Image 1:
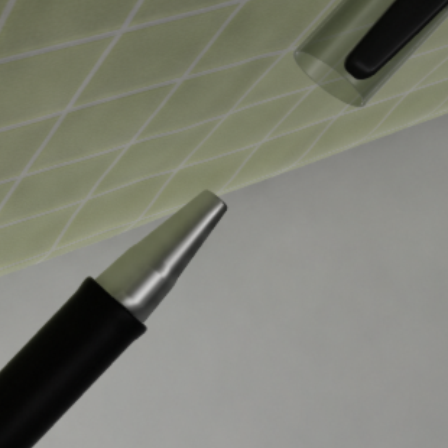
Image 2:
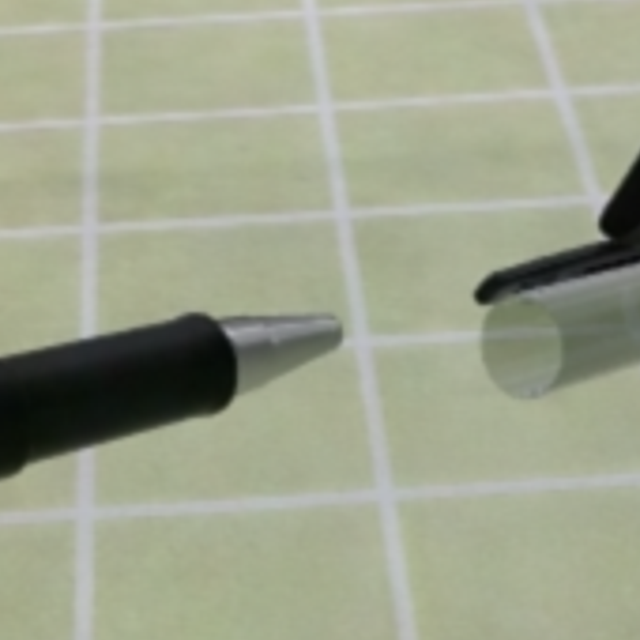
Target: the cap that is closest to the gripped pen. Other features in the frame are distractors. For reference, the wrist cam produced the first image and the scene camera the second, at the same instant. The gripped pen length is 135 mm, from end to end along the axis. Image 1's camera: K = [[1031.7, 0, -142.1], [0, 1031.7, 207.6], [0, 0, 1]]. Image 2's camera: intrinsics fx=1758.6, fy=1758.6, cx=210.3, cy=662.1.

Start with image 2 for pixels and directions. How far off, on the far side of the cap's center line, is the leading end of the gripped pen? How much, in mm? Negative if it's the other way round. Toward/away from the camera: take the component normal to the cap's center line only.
5
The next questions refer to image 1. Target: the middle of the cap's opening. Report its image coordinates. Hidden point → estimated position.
(327, 79)
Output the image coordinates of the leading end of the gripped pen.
(217, 197)
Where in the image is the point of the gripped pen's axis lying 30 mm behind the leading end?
(27, 397)
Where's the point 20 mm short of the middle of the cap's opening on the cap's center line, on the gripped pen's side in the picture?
(204, 210)
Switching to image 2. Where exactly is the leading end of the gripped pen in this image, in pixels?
(331, 331)
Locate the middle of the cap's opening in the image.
(521, 347)
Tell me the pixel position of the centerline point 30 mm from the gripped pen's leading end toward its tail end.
(65, 398)
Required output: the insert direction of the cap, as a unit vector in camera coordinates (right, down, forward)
[0.72, -0.28, 0.63]
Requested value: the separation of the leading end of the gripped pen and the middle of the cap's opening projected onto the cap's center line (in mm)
19 mm
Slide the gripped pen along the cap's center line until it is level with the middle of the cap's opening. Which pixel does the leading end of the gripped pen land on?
(467, 298)
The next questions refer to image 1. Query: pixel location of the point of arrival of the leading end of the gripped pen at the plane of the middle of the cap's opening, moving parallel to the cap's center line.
(341, 65)
